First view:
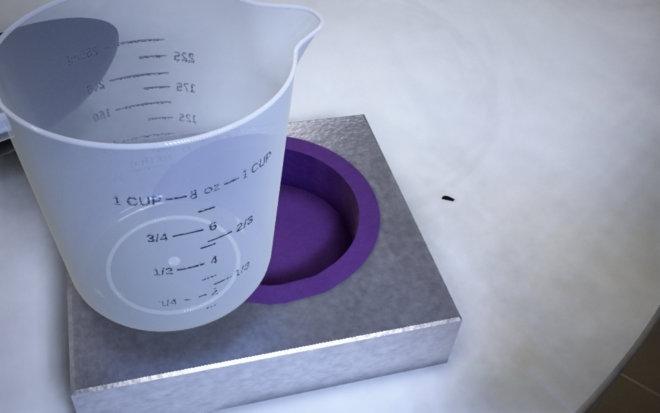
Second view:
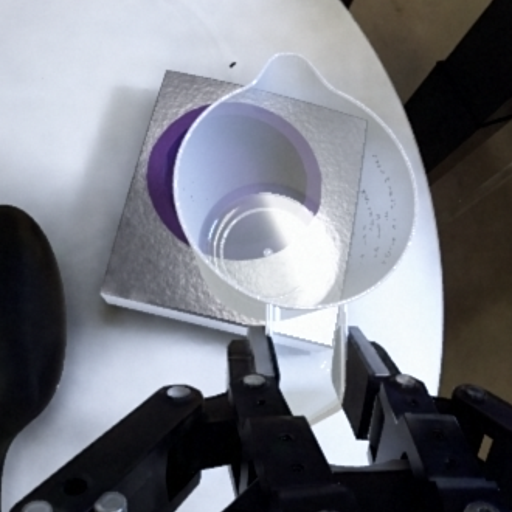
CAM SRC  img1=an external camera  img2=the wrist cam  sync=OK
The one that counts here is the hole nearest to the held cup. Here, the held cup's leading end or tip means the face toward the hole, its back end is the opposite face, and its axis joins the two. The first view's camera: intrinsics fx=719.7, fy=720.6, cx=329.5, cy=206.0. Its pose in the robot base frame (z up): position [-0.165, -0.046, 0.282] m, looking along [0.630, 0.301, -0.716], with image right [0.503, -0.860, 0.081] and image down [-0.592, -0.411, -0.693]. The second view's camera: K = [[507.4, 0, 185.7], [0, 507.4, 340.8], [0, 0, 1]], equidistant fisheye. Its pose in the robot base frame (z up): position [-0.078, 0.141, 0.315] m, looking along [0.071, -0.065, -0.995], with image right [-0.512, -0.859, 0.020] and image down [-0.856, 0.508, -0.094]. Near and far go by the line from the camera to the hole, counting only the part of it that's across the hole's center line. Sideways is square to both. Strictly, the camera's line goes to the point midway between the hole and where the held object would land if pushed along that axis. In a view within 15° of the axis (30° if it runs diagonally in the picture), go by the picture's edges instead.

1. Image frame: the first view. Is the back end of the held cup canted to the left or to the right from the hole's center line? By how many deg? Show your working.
Leading end at (174, 263)
50 mm back along its center line: (159, 153)
If it were straight, that would be at (162, 158)
The difference has a component of 2.6 px to the left
At about 3.36 px/mm, that's 2.6 / 3.36 = 0.8 mm
Its back end leans asin(0.8 / 50) = 1° that way, so its leading end points to the right
So: 1 degree left

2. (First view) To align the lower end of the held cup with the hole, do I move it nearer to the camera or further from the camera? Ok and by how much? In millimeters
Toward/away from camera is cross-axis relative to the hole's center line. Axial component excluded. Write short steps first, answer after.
The first view: leading end at (174, 263), hole at (265, 209)
The second view: leading end at (267, 253), hole at (235, 176)
Let g be the gap along the axis, d the offset away from the first view's camera, and s the offset to the right in the first view
s ≈ -34.1 mm
In the first view it looks -19.7 mm out along the axis: 0.69 g + 0.72 d + 0.06 s = -19.7
In the second view it looks 24.9 mm across the axis (right is positive): -1.0 d + 0.1 s = 24.9
Solving: g = 4.0 mm, d = -28.3 mm
So: 28.3 mm further

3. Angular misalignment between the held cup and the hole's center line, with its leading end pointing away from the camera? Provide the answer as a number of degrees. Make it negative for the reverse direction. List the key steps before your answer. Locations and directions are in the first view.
Leading end at (174, 263)
50 mm back along its center line: (159, 153)
If it were straight, that would be at (162, 158)
The difference has a component of 5.1 px further from the camera
At about 2.21 px/mm, that's 5.1 / 2.21 = 2.3 mm
Its back end leans asin(2.3 / 50) = 3° that way, so its leading end points nearer to the camera
So: -3
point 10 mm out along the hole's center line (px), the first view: (265, 191)
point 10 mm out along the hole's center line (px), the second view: (238, 167)
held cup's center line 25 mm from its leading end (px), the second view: (275, 238)
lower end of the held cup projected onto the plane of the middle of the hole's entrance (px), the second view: (266, 255)
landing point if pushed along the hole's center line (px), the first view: (175, 270)

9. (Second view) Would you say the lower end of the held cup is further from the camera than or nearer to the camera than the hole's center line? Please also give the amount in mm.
33.0 mm nearer
